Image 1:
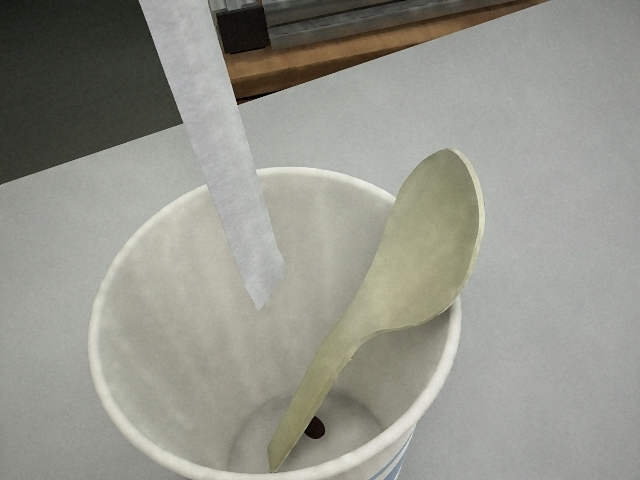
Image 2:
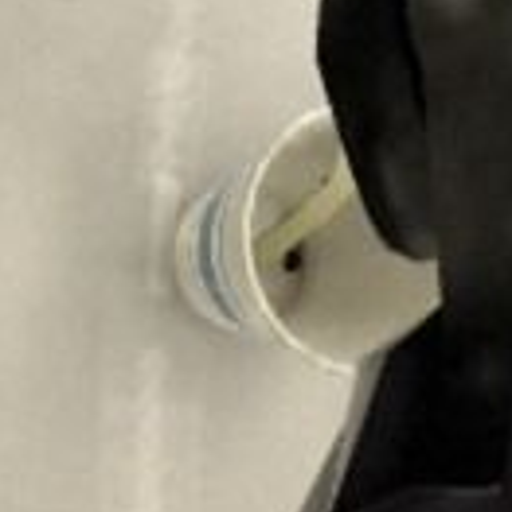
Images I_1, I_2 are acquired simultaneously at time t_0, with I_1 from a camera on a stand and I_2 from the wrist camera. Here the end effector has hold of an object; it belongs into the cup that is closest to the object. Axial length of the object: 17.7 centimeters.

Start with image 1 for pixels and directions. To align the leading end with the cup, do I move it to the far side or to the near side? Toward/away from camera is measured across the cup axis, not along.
near side
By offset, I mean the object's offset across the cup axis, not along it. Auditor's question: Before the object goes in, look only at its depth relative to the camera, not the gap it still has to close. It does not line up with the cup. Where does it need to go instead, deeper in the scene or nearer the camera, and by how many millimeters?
Nearer the camera, 1.2 mm
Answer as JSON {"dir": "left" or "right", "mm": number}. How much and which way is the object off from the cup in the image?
{"dir": "right", "mm": 0.6}
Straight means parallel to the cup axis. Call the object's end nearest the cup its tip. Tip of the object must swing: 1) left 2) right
1
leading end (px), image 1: (272, 291)
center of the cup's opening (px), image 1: (271, 299)
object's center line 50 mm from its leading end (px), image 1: (223, 139)
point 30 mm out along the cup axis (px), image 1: (252, 217)
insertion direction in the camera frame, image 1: [0.07, 0.63, 0.78]
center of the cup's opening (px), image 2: (371, 237)
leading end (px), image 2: (371, 234)
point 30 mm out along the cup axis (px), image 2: (425, 229)
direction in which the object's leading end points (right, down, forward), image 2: [-0.56, 0.10, 0.82]
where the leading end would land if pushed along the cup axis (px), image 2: (369, 234)
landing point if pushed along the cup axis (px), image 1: (273, 294)
